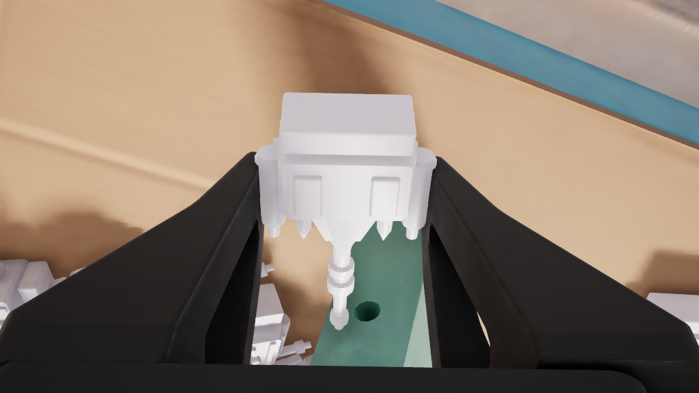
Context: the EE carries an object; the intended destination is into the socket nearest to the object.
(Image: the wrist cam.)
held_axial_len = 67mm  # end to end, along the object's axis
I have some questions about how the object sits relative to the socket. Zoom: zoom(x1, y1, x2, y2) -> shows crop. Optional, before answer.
zoom(220, 203, 410, 393)
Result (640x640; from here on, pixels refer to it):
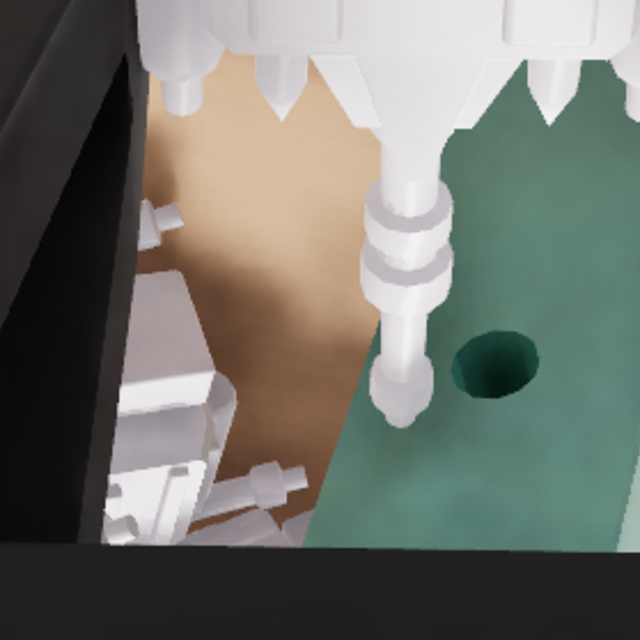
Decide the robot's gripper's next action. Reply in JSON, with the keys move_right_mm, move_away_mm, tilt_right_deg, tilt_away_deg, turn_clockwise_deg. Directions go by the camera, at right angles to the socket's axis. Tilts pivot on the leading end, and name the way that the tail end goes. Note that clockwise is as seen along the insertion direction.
{"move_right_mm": 7.7, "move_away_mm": 5.1, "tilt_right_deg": -12, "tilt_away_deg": 6, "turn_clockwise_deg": 0}
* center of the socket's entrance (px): (495,364)
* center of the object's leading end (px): (400,415)
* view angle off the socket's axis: 43.6°
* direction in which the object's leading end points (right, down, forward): [-0.03, 0.74, 0.67]
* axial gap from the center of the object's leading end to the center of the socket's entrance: 3 mm
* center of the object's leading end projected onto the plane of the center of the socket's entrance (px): (409,443)
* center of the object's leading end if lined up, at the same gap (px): (487,335)
